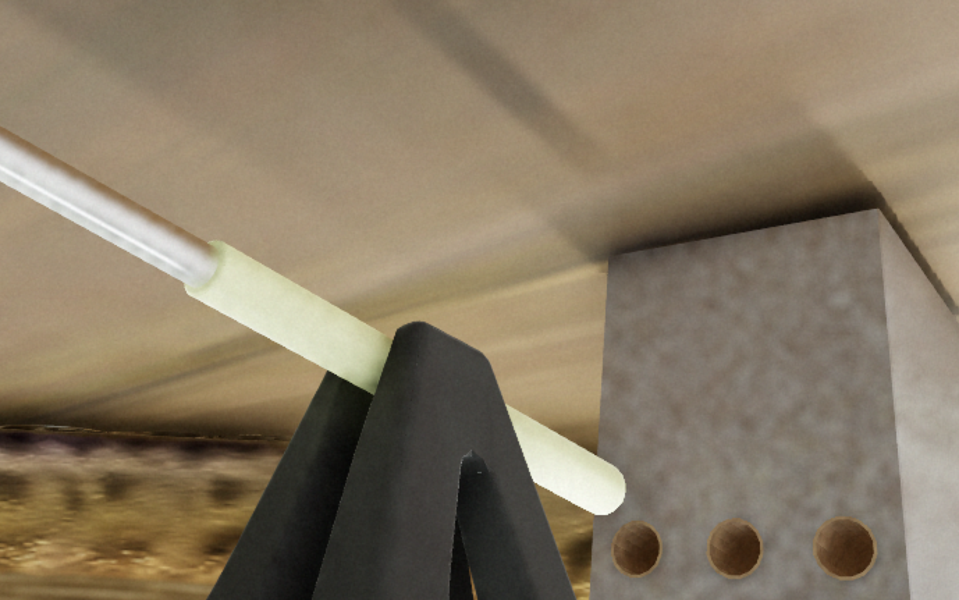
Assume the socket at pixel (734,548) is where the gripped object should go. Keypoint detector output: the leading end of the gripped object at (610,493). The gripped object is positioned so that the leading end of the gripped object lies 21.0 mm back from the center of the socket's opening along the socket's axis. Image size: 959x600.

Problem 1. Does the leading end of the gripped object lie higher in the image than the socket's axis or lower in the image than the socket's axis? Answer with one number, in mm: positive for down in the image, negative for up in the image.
-4.2

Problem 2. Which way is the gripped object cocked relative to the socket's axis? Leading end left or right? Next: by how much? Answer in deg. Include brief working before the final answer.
Leading end at (610,493)
50 mm back along its center line: (391,371)
If it were straight, that would be at (403,365)
The difference has a component of 13.6 px left
At about 7.32 px/mm, that's 13.6 / 7.32 = 1.9 mm
Its rear end leans asin(1.9 / 50) = 2° that way, so its leading end points right
=> right, 2°

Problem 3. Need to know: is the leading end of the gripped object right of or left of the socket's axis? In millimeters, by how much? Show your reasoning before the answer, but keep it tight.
Leading end at (610,493), socket at (734,548)
Gap along the axis ≈ 21.0 mm
Pushed straight in, it lands at (673,533)
Its miss has a component of 57.0 px left
Scale that way ≈ 6.24 px/mm
Offset = 57.0 / 6.24 = 9.1 mm
=> left, 9.1 mm
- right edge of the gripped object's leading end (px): (630,487)
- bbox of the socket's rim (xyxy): [709, 521, 760, 575]
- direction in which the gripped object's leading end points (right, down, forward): [0.63, 0.47, 0.62]
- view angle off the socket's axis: 26°
